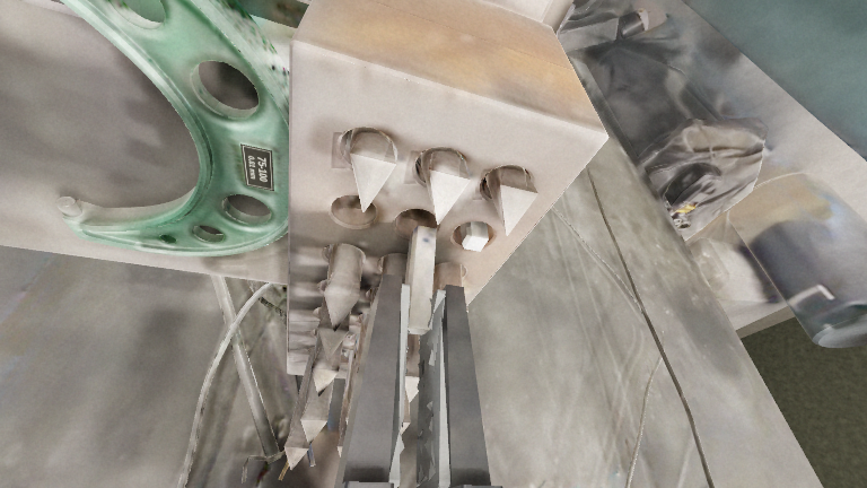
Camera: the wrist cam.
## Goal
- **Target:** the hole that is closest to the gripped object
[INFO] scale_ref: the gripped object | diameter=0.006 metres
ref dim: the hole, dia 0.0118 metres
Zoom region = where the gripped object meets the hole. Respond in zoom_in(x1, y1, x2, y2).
zoom_in(350, 180, 520, 350)
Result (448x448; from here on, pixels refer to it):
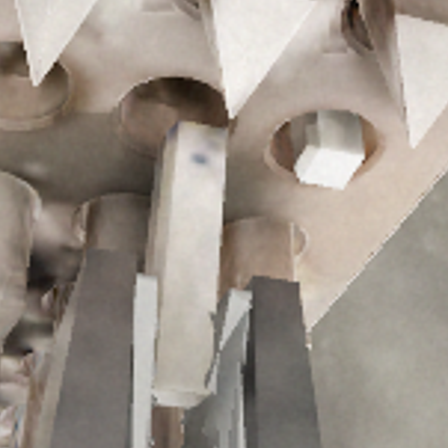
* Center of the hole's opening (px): (174, 119)
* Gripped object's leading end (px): (191, 137)
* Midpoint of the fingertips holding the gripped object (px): (173, 317)
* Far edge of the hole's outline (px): (174, 155)
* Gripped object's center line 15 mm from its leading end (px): (179, 274)
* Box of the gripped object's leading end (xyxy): [155, 117, 227, 155]
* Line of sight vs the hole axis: 50°
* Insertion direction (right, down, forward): [-0.01, -0.79, 0.61]
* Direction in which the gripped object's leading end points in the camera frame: [0.06, -0.89, 0.46]
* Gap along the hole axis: 2 mm
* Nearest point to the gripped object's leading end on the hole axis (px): (173, 136)
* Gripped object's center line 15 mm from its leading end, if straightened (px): (190, 262)
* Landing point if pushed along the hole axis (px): (191, 120)
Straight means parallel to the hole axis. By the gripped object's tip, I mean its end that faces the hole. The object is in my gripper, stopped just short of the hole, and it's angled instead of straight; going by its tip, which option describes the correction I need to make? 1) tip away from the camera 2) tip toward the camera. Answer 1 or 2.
1
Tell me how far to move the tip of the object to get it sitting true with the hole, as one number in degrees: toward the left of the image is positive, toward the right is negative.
4°
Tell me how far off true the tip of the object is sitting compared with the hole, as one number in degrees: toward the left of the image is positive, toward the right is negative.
-4°
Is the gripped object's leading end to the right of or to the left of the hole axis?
Right
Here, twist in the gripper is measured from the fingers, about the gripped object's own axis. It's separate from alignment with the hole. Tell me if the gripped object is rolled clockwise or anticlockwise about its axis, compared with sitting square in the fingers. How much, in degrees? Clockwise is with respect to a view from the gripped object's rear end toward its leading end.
0°
